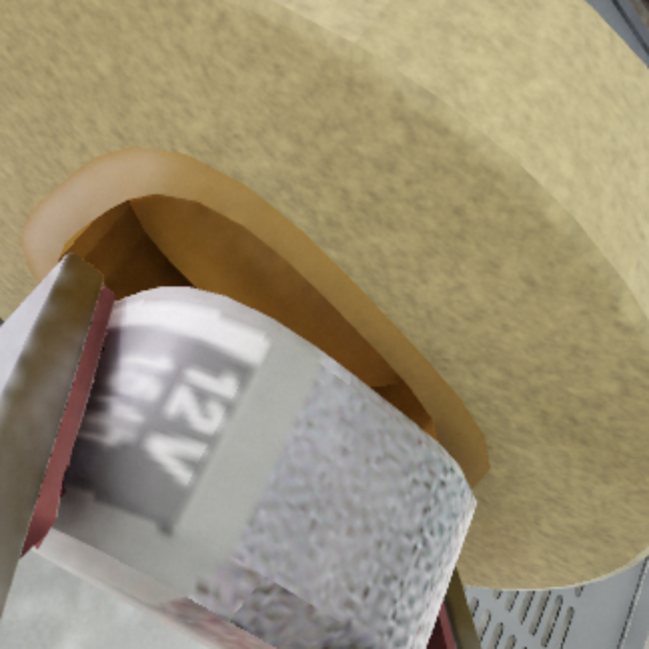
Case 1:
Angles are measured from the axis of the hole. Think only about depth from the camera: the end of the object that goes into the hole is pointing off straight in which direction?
Toward the camera

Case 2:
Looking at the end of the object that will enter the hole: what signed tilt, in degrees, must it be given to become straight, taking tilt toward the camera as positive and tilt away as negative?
-6.6°

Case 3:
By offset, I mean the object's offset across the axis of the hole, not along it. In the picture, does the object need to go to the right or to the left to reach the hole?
It needs to go to the left.

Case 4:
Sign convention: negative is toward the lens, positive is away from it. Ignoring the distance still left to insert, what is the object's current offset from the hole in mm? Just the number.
-3

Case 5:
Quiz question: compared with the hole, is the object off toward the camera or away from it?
Toward it

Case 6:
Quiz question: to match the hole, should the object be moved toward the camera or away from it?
Away from it

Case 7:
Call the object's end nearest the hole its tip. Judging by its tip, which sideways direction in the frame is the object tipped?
Left
